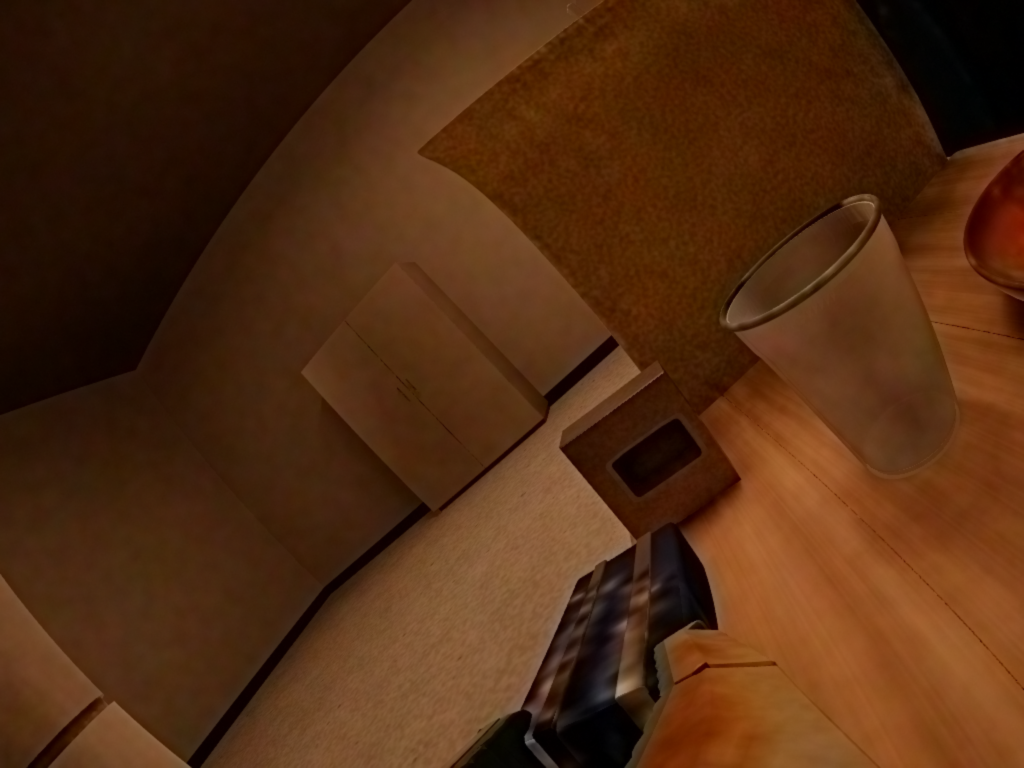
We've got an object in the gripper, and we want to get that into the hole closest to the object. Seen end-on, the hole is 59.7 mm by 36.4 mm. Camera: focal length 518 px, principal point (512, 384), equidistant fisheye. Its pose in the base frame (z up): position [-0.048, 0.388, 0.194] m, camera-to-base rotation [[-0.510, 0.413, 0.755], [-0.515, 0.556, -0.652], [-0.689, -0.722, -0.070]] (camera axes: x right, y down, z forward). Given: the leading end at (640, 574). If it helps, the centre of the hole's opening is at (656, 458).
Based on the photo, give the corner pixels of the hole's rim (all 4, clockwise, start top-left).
(609, 463), (676, 415), (703, 453), (637, 499)

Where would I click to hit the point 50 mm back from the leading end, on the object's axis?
(636, 616)

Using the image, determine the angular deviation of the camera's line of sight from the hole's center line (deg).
23.3°

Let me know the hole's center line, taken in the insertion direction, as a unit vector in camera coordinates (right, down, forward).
[0.16, -0.25, 0.96]

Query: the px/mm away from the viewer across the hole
1.3

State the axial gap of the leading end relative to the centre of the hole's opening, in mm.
138.7 mm

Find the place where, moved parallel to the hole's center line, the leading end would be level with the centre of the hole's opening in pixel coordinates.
(628, 463)

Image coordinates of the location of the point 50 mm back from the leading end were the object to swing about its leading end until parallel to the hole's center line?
(646, 643)

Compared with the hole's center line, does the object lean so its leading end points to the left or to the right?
right

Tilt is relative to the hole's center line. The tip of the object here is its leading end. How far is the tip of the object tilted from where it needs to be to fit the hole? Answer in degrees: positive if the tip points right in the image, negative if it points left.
+2.2°

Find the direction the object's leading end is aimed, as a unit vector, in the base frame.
[0.60, -0.75, -0.26]

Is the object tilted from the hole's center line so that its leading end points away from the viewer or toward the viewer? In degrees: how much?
away, 16.1°

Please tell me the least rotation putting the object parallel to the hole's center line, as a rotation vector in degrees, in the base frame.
[-13, -8, -6]

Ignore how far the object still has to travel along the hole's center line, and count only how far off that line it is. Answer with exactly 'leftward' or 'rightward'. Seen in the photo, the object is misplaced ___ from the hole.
leftward

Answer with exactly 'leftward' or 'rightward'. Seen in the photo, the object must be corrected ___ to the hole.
rightward

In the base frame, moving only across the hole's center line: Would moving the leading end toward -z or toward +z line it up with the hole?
-z
